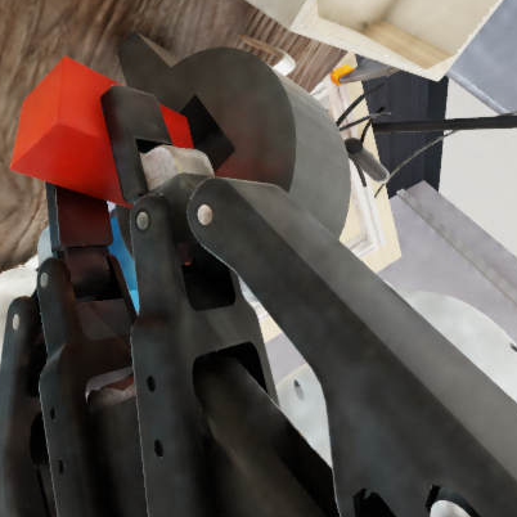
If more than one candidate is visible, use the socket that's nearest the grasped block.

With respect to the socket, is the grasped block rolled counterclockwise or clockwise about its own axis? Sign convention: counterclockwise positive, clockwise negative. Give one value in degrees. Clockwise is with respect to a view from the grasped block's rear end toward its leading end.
-16

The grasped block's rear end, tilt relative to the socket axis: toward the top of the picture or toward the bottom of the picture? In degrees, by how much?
0°

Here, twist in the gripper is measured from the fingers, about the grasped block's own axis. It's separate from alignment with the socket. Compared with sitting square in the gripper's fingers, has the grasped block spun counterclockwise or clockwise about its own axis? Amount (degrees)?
0°

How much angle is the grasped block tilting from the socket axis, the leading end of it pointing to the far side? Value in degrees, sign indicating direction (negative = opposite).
-1

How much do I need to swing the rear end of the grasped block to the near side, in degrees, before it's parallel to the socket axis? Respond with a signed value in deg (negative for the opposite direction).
1

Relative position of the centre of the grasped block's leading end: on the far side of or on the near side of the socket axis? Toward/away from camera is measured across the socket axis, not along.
far side

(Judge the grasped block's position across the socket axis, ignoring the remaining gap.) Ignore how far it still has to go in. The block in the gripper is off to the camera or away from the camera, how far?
Away from the camera, 4.0 mm.
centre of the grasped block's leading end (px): (169, 164)
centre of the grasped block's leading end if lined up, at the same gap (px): (181, 149)
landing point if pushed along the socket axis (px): (172, 166)
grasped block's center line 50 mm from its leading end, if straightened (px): (63, 122)
